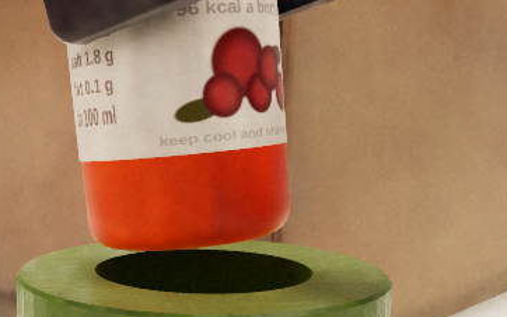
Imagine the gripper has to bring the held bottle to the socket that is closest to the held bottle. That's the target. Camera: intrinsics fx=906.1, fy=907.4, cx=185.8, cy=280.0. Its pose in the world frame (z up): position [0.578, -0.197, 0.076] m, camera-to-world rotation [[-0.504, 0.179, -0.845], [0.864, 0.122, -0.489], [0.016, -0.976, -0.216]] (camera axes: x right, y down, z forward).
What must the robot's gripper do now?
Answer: Swing the held bottle's top 6° right and 2° closer to the camera, pivoting on its leading end. Shift the held bottle 2.3 mm right and 2.8 mm closer to the camera. Then guide it straight in.
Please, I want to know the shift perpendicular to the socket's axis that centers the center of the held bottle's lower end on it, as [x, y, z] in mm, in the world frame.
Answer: [1.3, 3.3, 0.0]
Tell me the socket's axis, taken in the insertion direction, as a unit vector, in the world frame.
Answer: [0.00, 0.00, -1.00]
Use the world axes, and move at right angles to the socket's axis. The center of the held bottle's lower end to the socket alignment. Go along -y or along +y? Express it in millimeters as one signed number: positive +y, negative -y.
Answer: 3.3
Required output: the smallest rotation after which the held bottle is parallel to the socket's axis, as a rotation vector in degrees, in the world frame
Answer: [-6, -1, 0]
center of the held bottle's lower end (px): [190, 238]
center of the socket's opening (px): [203, 269]
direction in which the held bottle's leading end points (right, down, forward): [0.09, 0.98, 0.18]
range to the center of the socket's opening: 15.0 cm
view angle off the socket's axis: 78°
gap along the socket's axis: 4.7 mm
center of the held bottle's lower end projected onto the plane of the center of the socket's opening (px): [190, 265]
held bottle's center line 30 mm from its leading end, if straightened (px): [193, 53]
